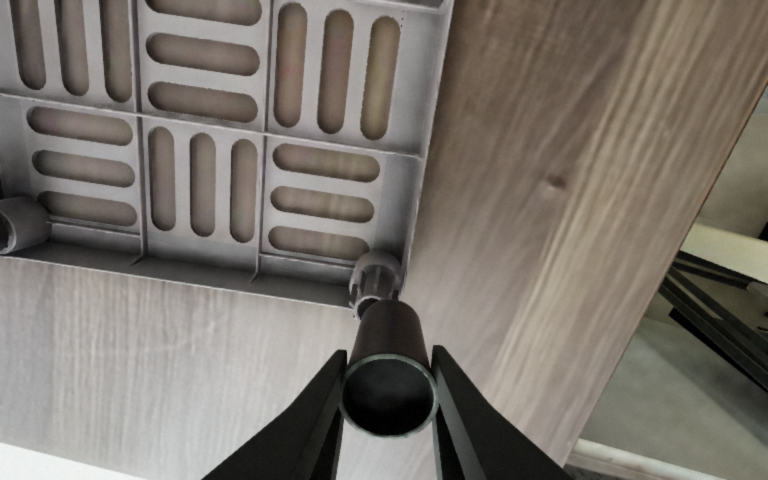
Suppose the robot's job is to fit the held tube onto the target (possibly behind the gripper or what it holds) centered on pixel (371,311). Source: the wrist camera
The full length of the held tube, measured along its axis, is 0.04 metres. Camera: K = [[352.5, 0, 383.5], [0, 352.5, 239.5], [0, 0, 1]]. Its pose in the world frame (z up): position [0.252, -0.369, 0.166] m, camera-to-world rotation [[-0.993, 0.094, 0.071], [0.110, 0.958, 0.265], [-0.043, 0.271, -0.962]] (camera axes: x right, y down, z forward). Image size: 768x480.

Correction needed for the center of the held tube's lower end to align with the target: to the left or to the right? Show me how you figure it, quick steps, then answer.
Leading end at (390,325), target at (371,311)
Gap along the axis ≈ 4.8 mm
Pushed straight on, it lands at (390,318)
Its miss has a component of 19.8 px to the right
Scale that way ≈ 2.56 px/mm
Offset = 19.8 / 2.56 = 7.7 mm
Final answer: Left
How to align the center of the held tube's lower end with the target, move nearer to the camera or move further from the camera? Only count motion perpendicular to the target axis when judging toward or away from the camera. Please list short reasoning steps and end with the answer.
Leading end at (390,325), target at (371,311)
Gap along the axis ≈ 4.8 mm
Pushed straight on, it lands at (390,318)
Its miss has a component of 5.4 px further from the camera
Scale that way ≈ 2.31 px/mm
Offset = 5.4 / 2.31 = 2.3 mm
Final answer: Nearer
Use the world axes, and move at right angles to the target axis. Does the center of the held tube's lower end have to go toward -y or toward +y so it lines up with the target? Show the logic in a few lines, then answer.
Move to the right ≈ -7.7 mm, along [-0.98, 0.21, 0.00]
Move further from the camera ≈ -2.3 mm, along [0.21, 0.98, 0.00]
y: -7.7 × 0.21 + -2.3 × 0.98 = -3.9 mm
Final answer: -y
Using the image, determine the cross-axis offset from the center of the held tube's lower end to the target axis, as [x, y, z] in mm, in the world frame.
[7.1, -3.9, 0.0]
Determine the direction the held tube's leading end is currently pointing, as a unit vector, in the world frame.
[0.01, 0.00, -1.00]
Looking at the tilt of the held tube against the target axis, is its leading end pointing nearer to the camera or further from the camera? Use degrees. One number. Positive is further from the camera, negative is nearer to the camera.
0
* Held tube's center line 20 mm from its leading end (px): (389,355)
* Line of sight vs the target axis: 28°
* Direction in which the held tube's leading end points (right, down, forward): [0.03, -0.27, 0.96]
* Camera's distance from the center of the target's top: 14.0 cm
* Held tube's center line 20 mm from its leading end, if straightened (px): (388,356)
